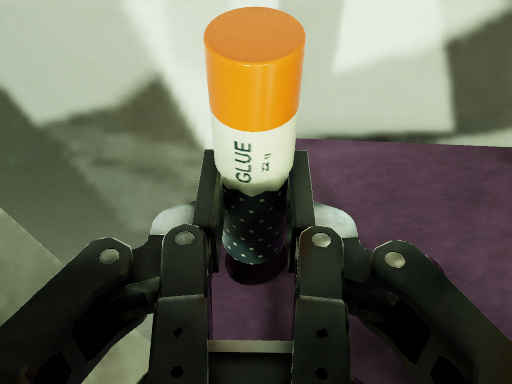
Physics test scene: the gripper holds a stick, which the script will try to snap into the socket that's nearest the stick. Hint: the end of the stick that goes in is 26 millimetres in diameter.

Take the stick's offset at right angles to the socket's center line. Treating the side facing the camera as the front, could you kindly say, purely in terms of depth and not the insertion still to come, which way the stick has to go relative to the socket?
Toward the front
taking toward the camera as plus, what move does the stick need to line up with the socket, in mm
+6.0 mm
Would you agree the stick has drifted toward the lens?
No
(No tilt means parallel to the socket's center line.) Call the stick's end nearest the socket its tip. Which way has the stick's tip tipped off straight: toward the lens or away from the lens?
Away from the lens, by 11°.
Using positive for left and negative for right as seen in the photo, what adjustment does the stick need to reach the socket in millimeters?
+2.0 mm
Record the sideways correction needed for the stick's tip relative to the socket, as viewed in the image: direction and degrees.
Right, 11°
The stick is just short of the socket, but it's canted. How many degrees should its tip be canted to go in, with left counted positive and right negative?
-11°
